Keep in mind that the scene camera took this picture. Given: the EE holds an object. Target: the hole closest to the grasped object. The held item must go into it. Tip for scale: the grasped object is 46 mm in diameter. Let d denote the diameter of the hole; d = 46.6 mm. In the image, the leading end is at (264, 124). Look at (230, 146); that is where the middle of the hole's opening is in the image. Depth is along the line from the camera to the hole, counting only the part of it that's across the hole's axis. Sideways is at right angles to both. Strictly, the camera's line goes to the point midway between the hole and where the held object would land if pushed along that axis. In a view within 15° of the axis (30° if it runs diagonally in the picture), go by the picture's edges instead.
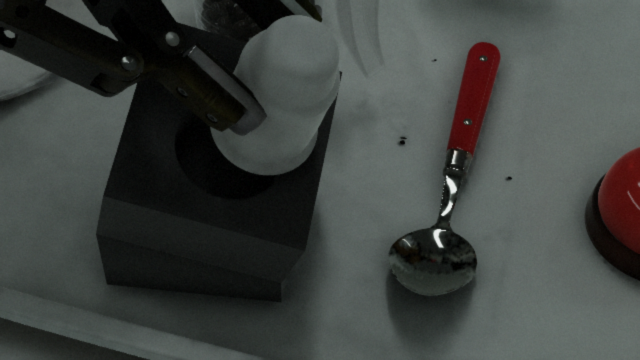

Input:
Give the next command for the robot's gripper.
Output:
Shift the object 9 mm left and 15 mm toward the camera. Then guide it straight in.
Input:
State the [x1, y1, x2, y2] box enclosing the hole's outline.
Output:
[174, 96, 285, 199]
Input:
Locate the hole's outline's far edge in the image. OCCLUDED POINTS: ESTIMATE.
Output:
(251, 101)
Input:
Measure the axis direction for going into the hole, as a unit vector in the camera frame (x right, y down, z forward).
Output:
[-0.25, 0.38, 0.89]
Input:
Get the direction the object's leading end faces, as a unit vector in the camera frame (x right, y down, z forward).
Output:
[-0.25, 0.37, 0.90]
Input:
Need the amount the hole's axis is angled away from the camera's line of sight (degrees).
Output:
26 degrees
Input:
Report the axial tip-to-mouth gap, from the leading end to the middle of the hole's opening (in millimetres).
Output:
3 mm
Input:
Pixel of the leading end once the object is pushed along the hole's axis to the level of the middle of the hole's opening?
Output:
(262, 127)
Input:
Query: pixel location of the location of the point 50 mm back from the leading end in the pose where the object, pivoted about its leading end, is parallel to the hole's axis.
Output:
(290, 68)
